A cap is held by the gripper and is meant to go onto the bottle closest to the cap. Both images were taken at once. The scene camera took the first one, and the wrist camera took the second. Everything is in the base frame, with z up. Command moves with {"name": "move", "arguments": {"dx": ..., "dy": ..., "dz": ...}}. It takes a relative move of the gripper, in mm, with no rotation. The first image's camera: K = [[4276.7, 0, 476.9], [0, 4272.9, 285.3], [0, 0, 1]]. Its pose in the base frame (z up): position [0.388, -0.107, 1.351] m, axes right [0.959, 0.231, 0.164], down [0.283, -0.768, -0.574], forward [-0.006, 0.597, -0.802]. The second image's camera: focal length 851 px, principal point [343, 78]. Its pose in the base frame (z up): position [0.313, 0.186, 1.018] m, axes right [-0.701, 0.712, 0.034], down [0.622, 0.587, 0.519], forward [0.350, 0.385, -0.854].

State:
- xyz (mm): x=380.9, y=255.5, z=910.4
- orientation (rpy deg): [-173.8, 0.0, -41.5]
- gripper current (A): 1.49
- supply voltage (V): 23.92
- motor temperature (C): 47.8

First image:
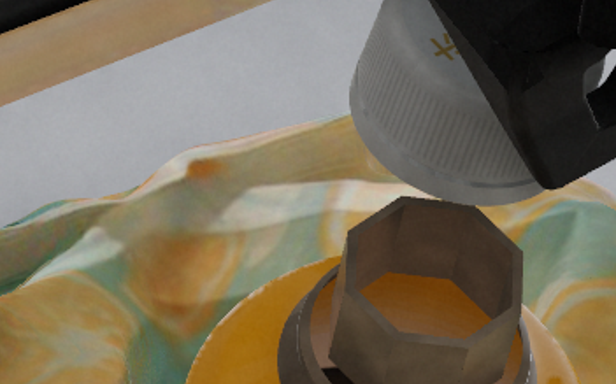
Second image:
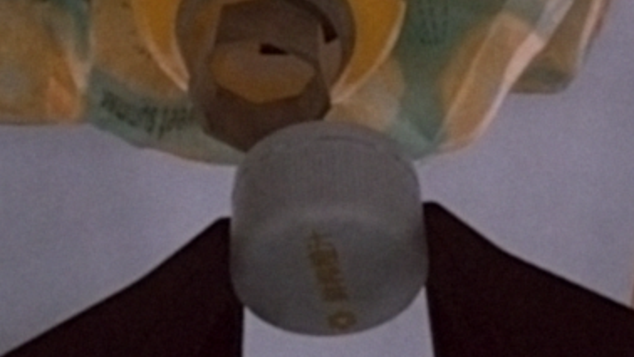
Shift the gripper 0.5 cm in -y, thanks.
{"name": "move", "arguments": {"dx": 0.0, "dy": -5.0, "dz": 0.0}}

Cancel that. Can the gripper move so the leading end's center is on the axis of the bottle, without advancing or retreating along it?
{"name": "move", "arguments": {"dx": 2.2, "dy": -13.7, "dz": 0.0}}
